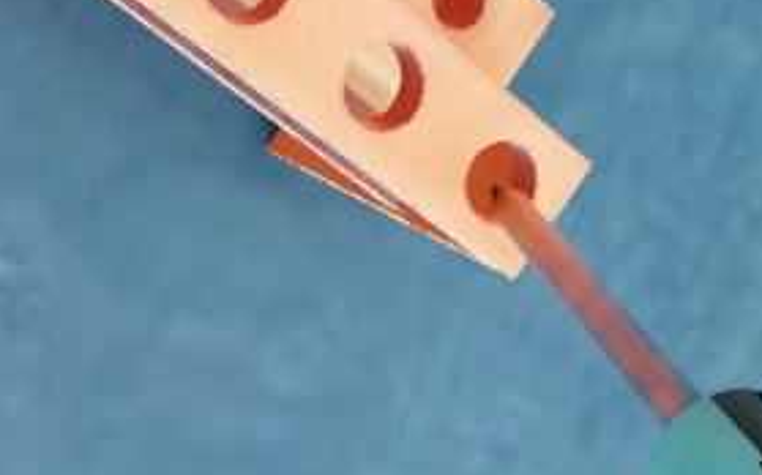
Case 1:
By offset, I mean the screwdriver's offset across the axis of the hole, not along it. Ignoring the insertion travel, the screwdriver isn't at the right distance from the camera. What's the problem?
It's too close to the camera.
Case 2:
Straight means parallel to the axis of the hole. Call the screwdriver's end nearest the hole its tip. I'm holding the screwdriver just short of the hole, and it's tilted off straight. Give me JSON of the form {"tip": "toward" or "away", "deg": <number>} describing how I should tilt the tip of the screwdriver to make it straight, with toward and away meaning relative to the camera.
{"tip": "toward", "deg": 11}
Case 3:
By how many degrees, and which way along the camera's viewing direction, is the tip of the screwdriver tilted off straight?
11° away from the camera
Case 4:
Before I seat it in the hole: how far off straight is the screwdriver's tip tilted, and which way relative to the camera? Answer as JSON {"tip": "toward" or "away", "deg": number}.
{"tip": "away", "deg": 11}
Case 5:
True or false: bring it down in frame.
False
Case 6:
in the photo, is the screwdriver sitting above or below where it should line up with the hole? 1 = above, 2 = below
2
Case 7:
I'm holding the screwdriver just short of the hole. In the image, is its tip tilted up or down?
Up
